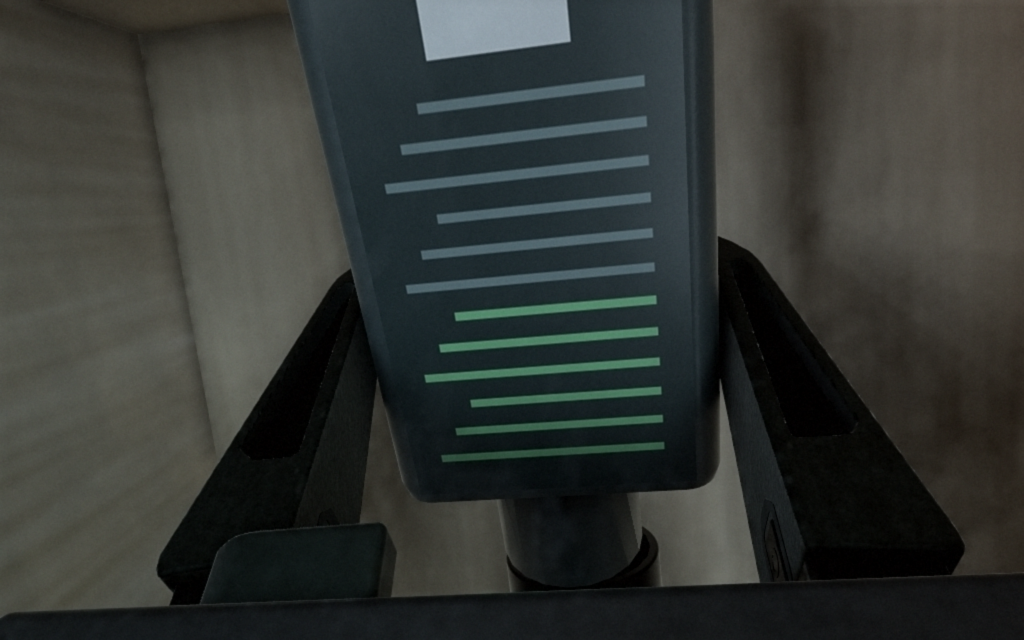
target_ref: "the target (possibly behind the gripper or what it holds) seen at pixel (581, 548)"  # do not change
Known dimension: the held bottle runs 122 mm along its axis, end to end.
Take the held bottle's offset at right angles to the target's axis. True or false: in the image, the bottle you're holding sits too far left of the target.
True
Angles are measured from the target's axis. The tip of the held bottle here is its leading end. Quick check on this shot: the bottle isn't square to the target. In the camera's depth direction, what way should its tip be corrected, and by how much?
Toward the camera, 15.0°
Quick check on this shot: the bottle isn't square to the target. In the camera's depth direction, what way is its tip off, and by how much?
Away from the camera, 15.0°
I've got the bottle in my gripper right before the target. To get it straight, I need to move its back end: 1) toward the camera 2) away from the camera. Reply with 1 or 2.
2
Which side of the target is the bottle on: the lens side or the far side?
the lens side
